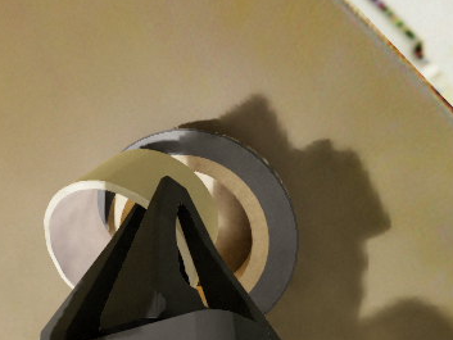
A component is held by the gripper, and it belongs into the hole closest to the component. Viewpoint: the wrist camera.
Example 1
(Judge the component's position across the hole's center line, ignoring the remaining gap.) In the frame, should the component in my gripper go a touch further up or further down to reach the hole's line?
down
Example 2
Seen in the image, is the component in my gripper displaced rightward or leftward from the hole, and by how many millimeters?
Leftward, 16 mm
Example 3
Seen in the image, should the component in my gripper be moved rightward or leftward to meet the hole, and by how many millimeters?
Rightward, 16 mm
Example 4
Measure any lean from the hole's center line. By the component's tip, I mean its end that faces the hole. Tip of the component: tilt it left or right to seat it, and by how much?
Left by 5°
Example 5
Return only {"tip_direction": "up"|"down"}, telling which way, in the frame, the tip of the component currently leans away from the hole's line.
{"tip_direction": "up"}
